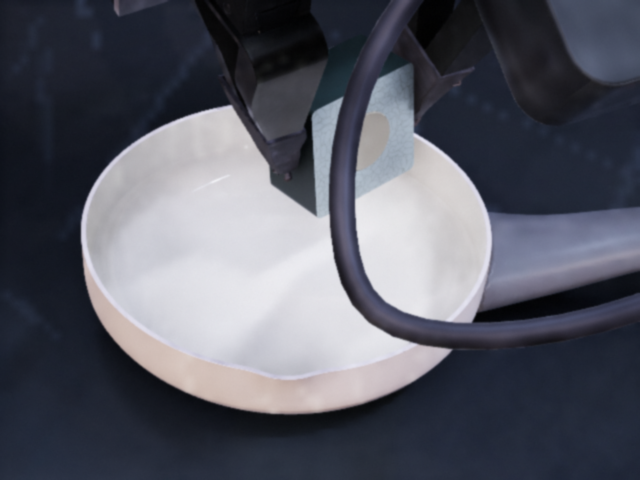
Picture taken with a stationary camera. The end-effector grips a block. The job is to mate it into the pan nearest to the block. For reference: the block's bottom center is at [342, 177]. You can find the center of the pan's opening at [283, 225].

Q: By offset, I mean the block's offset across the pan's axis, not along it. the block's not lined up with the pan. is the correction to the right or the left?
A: to the left

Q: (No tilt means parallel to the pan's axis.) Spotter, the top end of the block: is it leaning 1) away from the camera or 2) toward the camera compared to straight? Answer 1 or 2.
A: 1

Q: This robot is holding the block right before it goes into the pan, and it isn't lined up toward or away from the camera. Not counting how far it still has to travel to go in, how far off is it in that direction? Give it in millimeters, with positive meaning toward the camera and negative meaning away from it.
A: -17.8 mm

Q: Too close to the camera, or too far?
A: Too far.

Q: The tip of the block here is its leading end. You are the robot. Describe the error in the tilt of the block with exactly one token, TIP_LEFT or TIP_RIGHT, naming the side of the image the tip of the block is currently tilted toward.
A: TIP_RIGHT

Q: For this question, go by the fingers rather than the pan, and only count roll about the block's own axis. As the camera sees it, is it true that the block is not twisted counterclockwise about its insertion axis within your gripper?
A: No

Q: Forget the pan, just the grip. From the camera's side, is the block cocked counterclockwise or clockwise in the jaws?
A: counterclockwise

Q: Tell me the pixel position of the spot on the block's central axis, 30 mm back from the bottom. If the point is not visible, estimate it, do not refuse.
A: [339, 91]

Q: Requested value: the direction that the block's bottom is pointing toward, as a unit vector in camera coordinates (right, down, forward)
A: [0.04, 0.78, 0.63]

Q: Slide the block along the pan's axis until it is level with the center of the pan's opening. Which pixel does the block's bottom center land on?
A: [341, 188]
